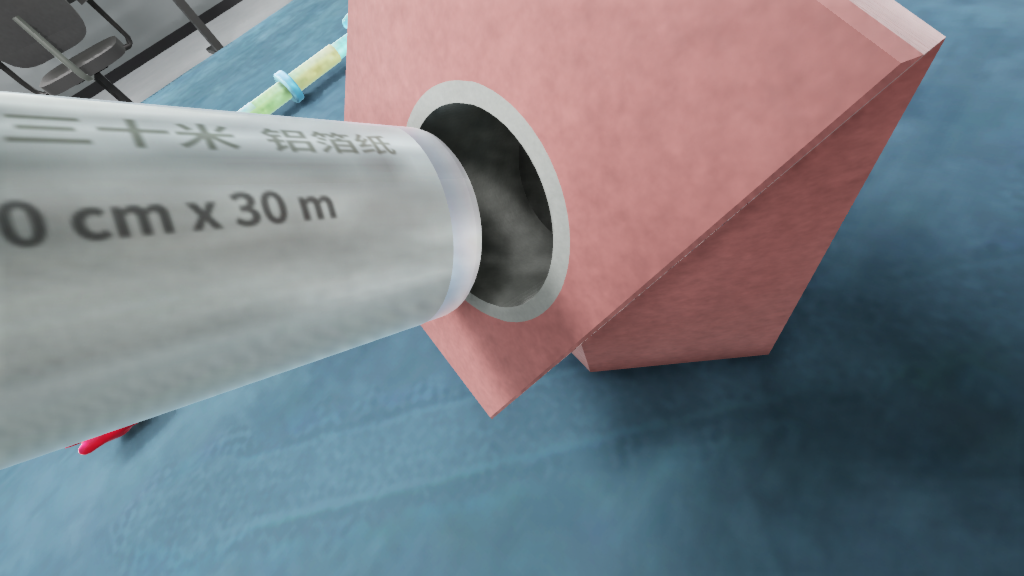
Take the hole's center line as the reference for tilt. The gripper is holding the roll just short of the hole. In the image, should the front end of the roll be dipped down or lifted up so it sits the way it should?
up

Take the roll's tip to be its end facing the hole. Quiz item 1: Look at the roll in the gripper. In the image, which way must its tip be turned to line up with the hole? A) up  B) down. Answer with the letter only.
A

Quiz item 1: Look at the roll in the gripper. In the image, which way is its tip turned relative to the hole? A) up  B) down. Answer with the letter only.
B

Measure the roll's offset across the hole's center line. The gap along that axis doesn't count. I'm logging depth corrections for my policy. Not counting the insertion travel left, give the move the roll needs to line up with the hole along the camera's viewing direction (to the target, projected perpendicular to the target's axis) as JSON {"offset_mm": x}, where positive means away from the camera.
{"offset_mm": -8.7}

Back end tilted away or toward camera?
toward

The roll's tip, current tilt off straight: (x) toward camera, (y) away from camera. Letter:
y

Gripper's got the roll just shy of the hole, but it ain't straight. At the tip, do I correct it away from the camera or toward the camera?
Toward
